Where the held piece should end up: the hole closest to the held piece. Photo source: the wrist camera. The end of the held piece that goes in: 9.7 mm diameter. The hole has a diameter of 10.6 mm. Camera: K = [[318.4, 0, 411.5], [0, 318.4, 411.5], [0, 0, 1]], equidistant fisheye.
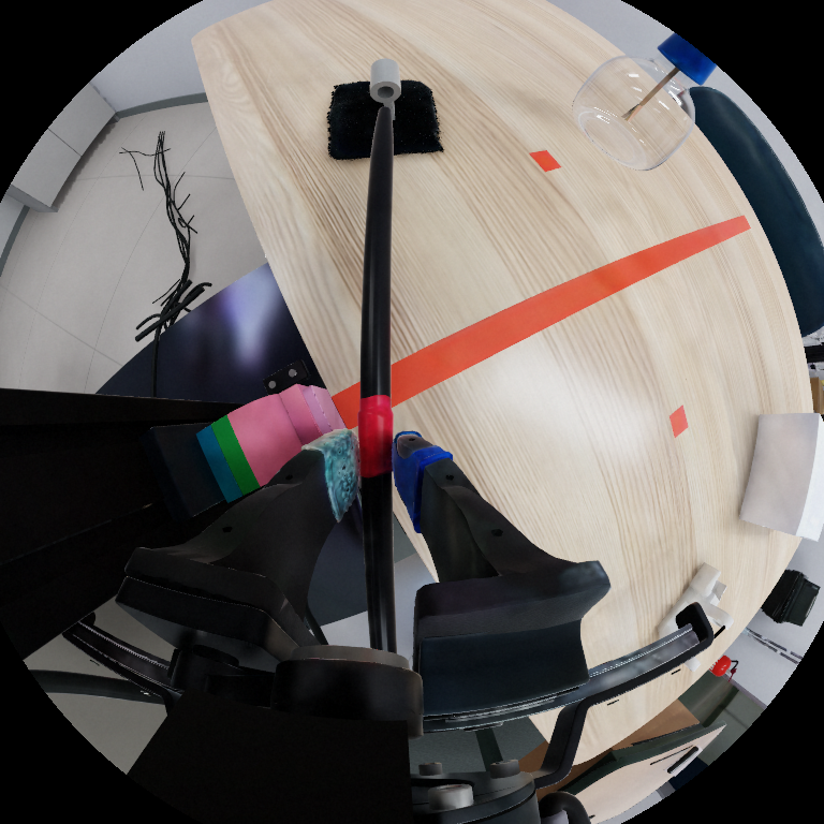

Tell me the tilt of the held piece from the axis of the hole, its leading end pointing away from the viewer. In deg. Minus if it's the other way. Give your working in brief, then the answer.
If it were straight, the held piece would be seen about 36° from end-on
It's seen about 33° from end-on
Its back end leans 36 - 33 = 3° toward the viewer, so its leading end points away from the viewer
Answer: 3
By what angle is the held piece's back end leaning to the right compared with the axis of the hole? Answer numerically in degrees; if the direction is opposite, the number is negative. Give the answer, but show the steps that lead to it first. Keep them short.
Leading end at (385, 109)
50 mm back along its center line: (381, 158)
If it were straight, that would be at (386, 161)
The difference has a component of 5.1 px to the left
At about 1.98 px/mm, that's 5.1 / 1.98 = 2.6 mm
Its back end leans asin(2.6 / 50) = 3° that way, so its leading end points to the right
Answer: -3
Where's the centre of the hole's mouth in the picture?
(385, 92)
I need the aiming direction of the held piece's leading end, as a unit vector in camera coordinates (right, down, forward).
[-0.01, -1.00, 0.04]
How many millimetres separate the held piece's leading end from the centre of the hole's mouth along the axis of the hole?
21.2 mm
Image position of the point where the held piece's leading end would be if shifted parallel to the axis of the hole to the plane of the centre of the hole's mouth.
(384, 92)
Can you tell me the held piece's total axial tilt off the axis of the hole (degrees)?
5
